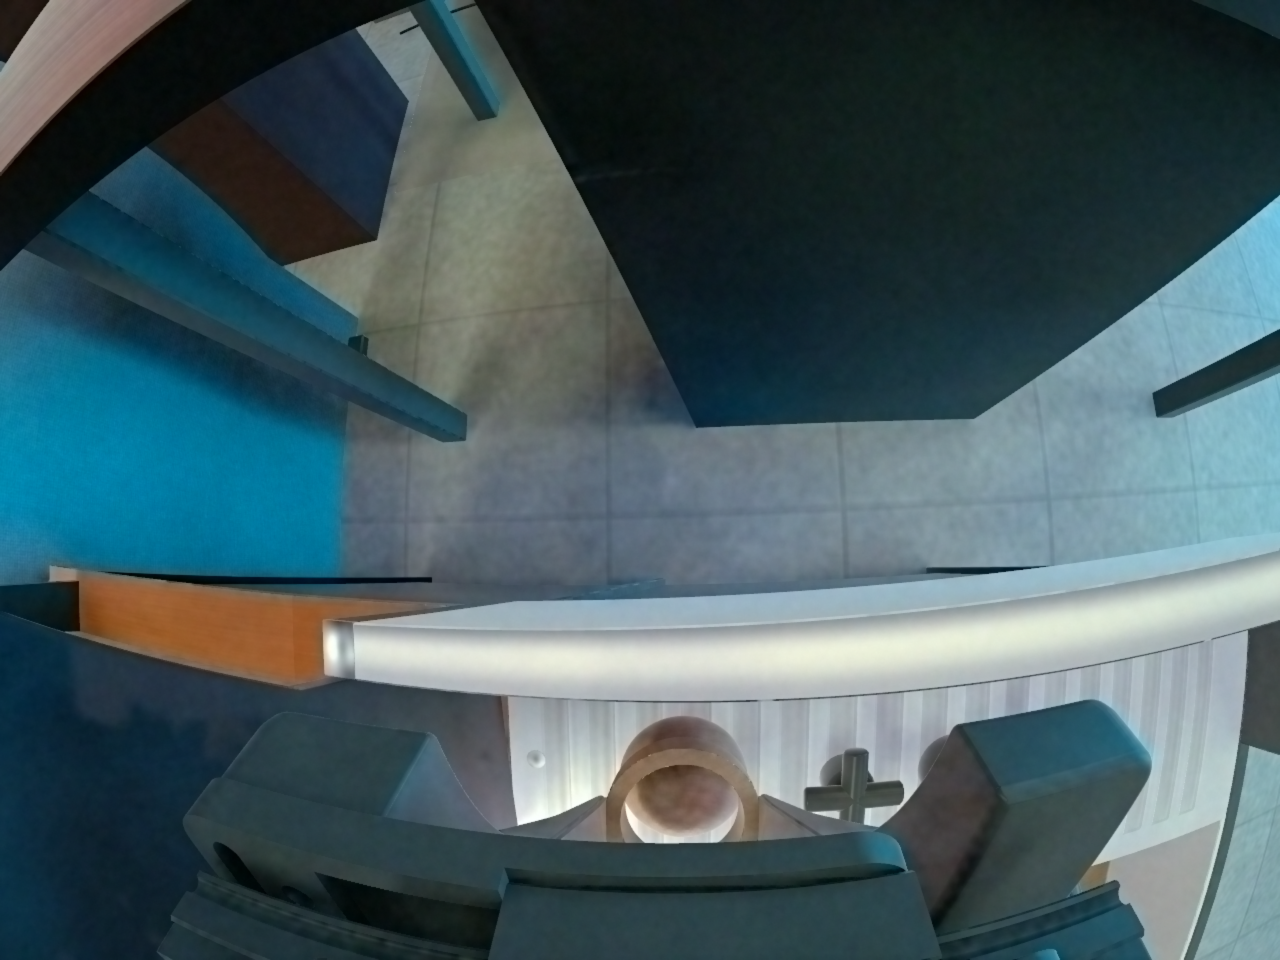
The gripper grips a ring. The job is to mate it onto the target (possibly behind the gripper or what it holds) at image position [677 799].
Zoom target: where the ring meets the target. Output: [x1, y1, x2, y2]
[550, 650, 790, 890]
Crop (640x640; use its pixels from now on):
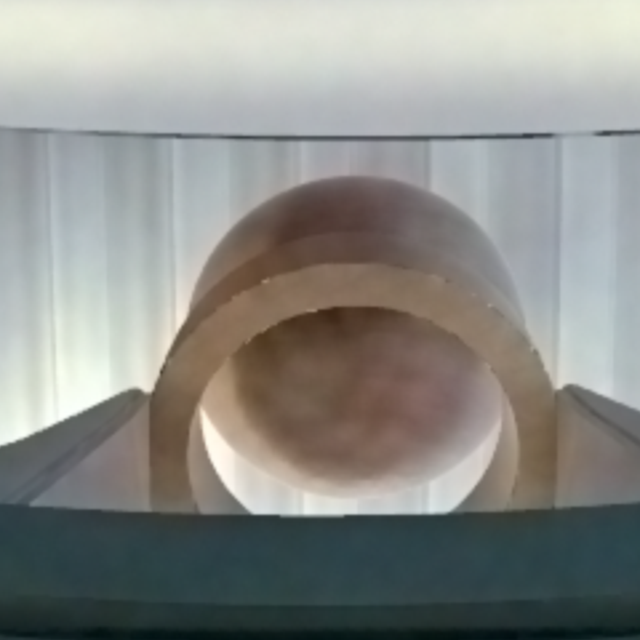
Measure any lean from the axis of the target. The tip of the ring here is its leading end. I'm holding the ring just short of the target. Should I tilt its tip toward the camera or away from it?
Toward the camera.
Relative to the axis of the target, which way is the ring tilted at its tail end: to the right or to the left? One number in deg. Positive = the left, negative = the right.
-4
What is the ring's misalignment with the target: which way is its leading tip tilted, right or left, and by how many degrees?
Left, 4 degrees
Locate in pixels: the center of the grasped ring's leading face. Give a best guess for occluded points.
x=351, y=412
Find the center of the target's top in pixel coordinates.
x=338, y=399
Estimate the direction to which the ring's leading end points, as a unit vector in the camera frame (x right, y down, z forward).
[0.06, 0.24, 0.97]
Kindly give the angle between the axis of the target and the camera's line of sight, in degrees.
23 deg
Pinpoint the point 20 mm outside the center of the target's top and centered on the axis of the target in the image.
x=318, y=474
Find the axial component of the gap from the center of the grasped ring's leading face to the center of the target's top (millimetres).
4.4 mm
